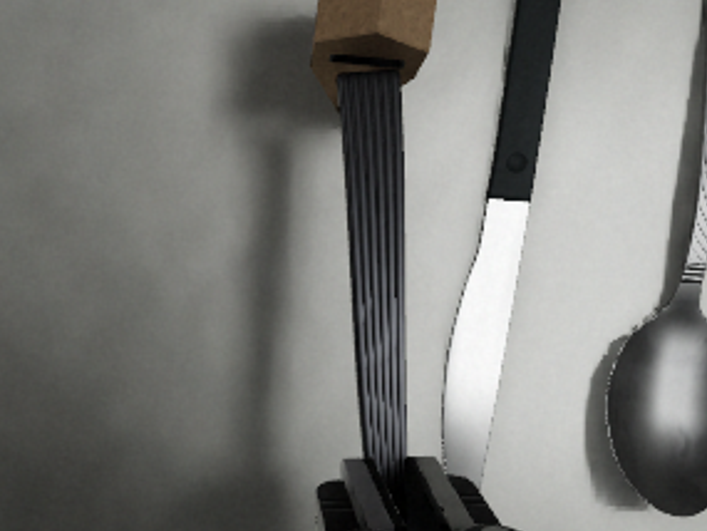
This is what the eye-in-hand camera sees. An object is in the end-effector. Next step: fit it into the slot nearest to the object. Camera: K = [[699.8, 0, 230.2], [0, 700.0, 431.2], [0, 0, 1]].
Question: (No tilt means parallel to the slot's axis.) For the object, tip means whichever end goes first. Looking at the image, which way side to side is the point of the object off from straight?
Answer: Left
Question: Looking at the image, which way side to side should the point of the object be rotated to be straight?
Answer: Right
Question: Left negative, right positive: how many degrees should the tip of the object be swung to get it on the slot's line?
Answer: 9°
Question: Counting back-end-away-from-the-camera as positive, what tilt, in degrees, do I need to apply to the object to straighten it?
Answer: 9 degrees
